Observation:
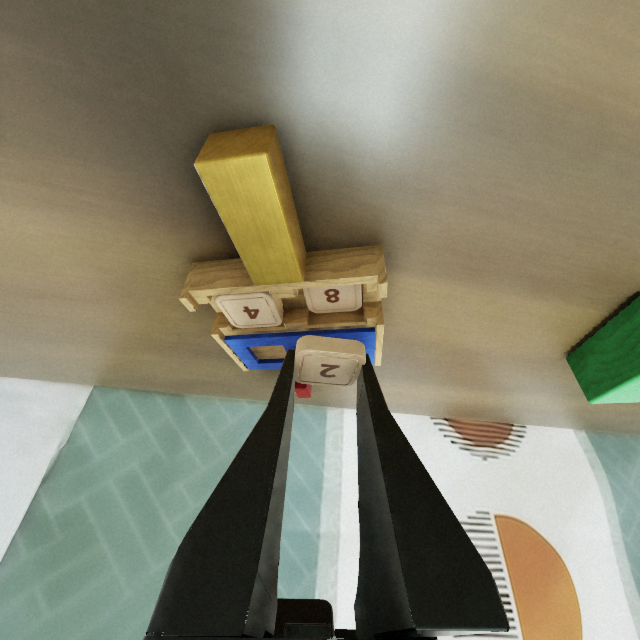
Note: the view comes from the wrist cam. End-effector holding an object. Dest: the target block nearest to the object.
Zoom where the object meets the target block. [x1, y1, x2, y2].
[230, 220, 410, 400]
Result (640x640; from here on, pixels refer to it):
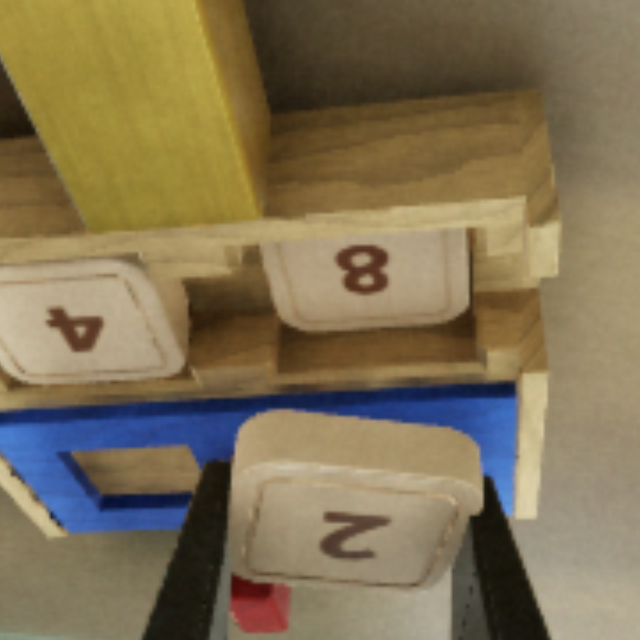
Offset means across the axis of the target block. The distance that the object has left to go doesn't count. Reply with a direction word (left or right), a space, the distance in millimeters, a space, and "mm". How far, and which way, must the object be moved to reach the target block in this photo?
right 2 mm
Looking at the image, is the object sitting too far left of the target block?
Yes
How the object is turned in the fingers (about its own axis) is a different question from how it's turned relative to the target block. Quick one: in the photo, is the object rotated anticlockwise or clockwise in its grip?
It's rotated clockwise in its grip.
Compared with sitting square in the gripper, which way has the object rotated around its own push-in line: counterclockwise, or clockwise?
It has rotated clockwise, by 6 degrees.
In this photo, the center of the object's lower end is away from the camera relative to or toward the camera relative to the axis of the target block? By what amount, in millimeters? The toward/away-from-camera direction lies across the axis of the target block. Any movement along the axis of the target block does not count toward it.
Away, 2 mm
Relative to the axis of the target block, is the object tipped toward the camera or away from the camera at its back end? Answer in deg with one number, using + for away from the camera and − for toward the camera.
-5
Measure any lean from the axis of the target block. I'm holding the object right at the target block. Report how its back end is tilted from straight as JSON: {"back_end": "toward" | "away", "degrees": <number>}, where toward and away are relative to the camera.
{"back_end": "toward", "degrees": 5}
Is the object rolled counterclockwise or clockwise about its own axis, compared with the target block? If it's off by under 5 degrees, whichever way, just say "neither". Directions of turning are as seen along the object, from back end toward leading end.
Clockwise
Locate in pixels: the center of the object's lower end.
[346, 482]
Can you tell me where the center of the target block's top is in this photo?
[365, 271]
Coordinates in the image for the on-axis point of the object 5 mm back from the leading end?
[346, 518]
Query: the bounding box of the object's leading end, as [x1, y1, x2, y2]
[222, 402, 490, 548]
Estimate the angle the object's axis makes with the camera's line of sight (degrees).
58 degrees
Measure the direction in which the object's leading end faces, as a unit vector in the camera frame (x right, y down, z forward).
[0.02, -0.77, 0.63]
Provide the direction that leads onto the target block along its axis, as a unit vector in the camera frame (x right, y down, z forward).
[0.02, -0.83, 0.56]
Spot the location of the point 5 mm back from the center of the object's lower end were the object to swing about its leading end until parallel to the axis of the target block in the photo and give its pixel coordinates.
[346, 520]
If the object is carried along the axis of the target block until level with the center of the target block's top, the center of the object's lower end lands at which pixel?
[347, 278]
